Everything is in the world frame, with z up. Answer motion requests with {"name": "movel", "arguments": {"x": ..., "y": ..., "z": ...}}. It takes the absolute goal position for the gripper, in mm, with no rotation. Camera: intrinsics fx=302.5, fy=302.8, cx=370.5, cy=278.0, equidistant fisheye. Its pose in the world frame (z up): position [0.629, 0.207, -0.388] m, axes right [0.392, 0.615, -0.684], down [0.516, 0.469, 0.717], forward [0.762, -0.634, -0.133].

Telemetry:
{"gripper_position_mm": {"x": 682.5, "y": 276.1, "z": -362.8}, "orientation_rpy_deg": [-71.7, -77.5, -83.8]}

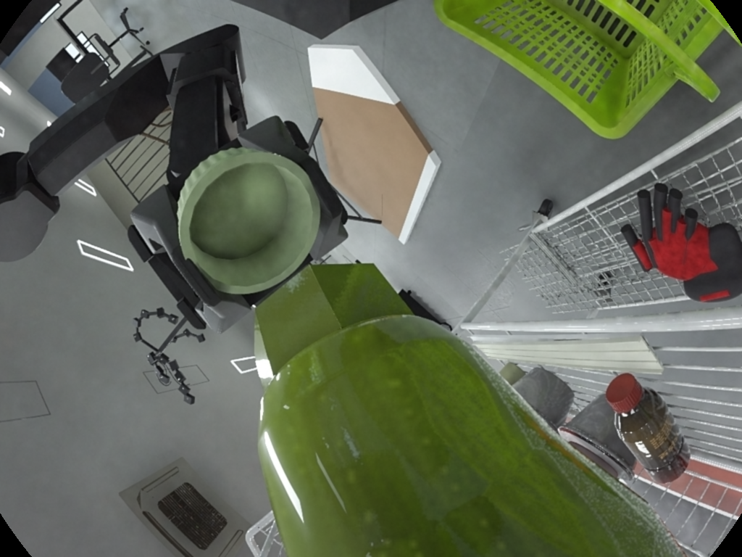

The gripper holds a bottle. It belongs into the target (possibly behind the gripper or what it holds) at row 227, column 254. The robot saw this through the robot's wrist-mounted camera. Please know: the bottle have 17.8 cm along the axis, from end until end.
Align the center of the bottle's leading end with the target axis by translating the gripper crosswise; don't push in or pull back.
{"name": "movel", "arguments": {"x": 673.5, "y": 276.1, "z": -365.7}}
